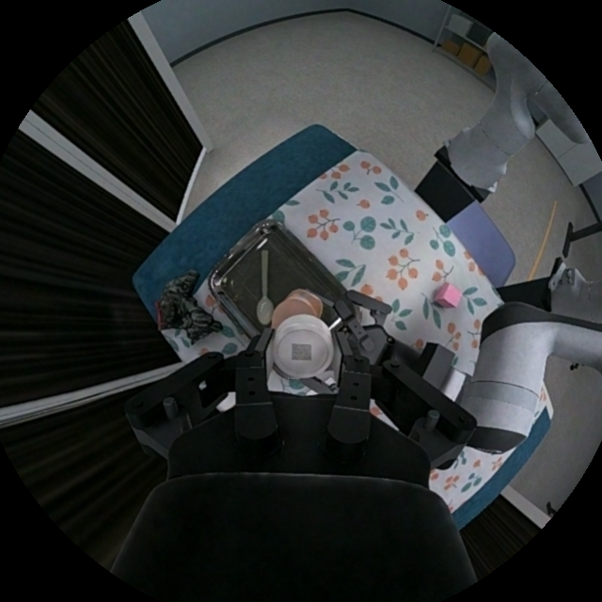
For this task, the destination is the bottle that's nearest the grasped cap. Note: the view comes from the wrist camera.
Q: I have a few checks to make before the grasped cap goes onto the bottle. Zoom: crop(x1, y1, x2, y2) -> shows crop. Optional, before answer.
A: crop(250, 290, 370, 410)
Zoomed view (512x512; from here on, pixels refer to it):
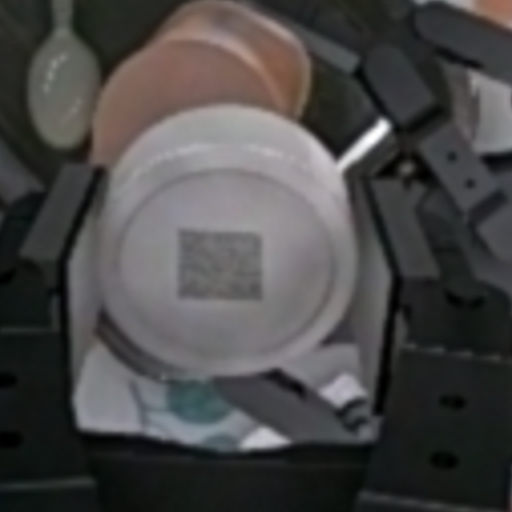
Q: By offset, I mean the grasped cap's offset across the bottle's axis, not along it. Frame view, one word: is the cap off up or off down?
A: down
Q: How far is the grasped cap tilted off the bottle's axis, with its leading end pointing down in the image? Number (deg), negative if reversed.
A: -20
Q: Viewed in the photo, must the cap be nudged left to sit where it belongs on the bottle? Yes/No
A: Yes
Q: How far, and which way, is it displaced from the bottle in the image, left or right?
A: 8.6 mm right
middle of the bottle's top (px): (185, 133)
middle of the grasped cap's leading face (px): (226, 220)
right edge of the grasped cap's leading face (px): (349, 218)
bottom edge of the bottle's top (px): (185, 229)
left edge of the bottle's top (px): (90, 133)
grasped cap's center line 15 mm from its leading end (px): (225, 261)
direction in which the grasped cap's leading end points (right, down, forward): [0.02, -0.26, 0.96]
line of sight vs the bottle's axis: 4°
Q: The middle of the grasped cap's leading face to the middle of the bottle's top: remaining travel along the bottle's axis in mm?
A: Hard to tell from nearly end-on: probably 18 to 38 mm. A look from the side would settle it.
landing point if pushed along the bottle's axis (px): (230, 208)
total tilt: 20°
